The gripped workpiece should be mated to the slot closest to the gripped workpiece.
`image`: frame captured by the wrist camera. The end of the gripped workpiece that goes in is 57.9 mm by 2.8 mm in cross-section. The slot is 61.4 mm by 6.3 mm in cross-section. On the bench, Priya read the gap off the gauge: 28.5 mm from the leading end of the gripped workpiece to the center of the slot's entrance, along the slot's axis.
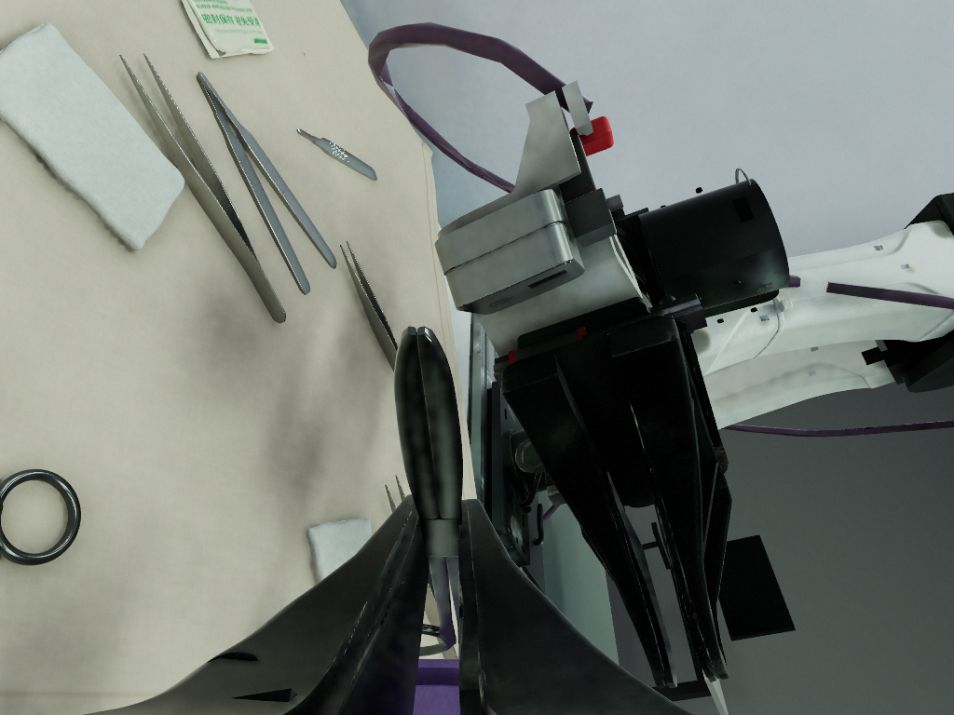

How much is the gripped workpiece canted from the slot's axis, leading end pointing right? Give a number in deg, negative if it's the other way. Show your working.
Leading end at (458, 652)
50 mm back along its center line: (452, 604)
If it were straight, that would be at (454, 568)
The difference has a component of 3.5 px left
At about 3.69 px/mm, that's 3.5 / 3.69 = 0.9 mm
Its back end leans asin(0.9 / 50) = 1° that way, so its leading end points right
=> 1
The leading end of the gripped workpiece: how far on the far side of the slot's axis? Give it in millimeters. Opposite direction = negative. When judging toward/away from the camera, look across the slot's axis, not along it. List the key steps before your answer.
Leading end at (458, 652), slot at (459, 676)
Gap along the axis ≈ 28.5 mm
Pushed straight in, it lands at (460, 690)
Its miss has a component of 13.5 px closer to the camera
Scale that way ≈ 2.88 px/mm
Offset = 13.5 / 2.88 = 4.7 mm
=> -4.7
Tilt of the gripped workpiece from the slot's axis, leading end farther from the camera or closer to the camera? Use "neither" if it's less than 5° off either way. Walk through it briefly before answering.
If it were straight, the gripped workpiece would be seen about 25° from end-on
It's seen about 14° from end-on
Its back end leans 25 - 14 = 11° closer to the camera, so its leading end points farther from the camera
=> farther
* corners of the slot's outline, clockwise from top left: (376, 666), (543, 669), (544, 687), (373, 684)
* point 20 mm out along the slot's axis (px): (458, 650)
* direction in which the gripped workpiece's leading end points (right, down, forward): [0.01, 0.62, 0.78]
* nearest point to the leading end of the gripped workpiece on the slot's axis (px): (457, 638)
